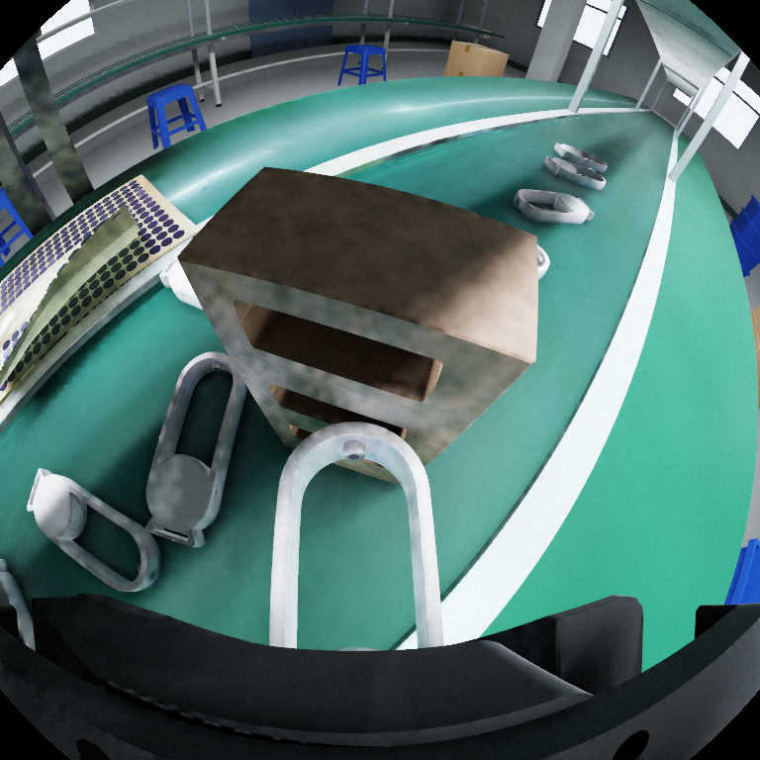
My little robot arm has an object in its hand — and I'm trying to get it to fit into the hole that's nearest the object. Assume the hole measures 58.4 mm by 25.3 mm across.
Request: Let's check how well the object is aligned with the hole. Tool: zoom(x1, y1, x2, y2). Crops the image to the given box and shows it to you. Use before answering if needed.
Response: zoom(60, 290, 510, 740)
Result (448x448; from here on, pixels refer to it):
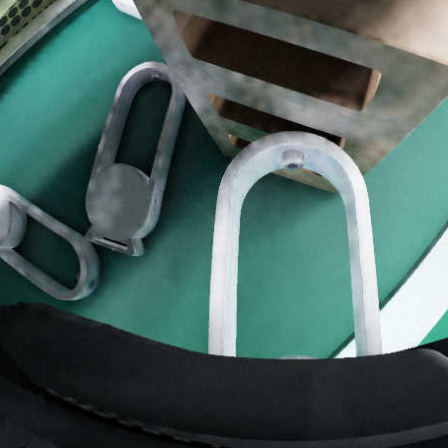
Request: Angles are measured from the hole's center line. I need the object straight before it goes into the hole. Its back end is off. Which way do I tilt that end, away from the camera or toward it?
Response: Away from the camera.
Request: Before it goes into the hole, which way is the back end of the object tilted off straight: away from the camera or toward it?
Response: The back end is tilted 15.0° toward the camera.
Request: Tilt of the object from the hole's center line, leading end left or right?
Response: Left
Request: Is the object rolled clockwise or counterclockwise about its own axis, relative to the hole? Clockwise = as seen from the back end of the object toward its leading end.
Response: Counterclockwise
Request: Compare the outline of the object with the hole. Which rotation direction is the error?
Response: Counterclockwise
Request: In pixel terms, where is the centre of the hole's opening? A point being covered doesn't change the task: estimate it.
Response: (275, 126)
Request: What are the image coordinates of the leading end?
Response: (292, 140)
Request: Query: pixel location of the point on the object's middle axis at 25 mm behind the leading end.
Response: (292, 199)
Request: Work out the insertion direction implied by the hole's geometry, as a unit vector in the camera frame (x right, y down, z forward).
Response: [0.30, -0.85, 0.44]
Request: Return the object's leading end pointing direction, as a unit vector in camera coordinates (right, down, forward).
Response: [-0.04, -0.79, 0.62]
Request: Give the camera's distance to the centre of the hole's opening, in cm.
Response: 13.9 cm
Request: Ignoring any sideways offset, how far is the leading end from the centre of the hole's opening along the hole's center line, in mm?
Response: 3.7 mm
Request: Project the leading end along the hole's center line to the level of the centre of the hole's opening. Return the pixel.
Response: (295, 132)
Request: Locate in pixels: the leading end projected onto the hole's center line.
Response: (272, 134)
